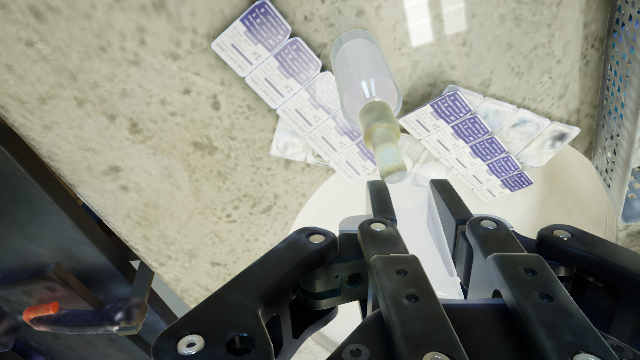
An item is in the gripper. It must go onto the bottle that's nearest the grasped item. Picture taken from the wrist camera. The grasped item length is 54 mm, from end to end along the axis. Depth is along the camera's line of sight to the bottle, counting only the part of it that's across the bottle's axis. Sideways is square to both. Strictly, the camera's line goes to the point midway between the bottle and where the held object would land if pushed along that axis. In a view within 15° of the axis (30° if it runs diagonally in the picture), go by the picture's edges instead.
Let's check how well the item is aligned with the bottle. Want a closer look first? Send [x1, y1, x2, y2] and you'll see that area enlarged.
[320, 120, 490, 290]
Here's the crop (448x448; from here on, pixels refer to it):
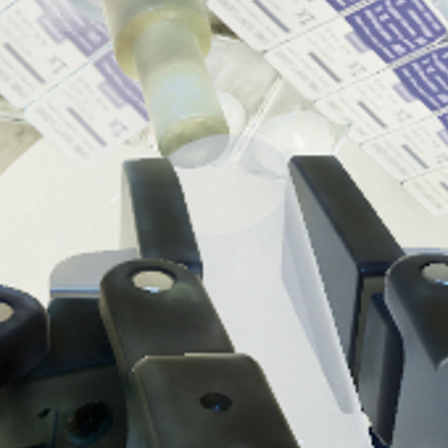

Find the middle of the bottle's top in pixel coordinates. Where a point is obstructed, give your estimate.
[195, 144]

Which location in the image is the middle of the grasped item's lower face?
[220, 186]

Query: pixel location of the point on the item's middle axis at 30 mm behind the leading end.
[256, 336]

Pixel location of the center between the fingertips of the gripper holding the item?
[224, 216]

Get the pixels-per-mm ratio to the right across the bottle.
6.2

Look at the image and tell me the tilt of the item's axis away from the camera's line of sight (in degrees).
44 degrees

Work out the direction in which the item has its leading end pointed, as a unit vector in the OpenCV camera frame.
[-0.01, -0.65, 0.76]

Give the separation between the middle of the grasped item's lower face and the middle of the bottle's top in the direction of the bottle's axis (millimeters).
13 mm

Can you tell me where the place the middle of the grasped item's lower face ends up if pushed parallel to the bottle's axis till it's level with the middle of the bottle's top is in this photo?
[203, 134]

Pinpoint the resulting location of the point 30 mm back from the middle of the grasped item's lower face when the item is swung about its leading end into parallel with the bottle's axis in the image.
[268, 335]

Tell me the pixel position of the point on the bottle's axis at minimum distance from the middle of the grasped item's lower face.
[212, 197]

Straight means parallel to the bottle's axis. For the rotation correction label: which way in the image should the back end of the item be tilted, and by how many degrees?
Right, 3°

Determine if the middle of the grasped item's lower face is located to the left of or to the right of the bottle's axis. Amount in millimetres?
right, 2 mm
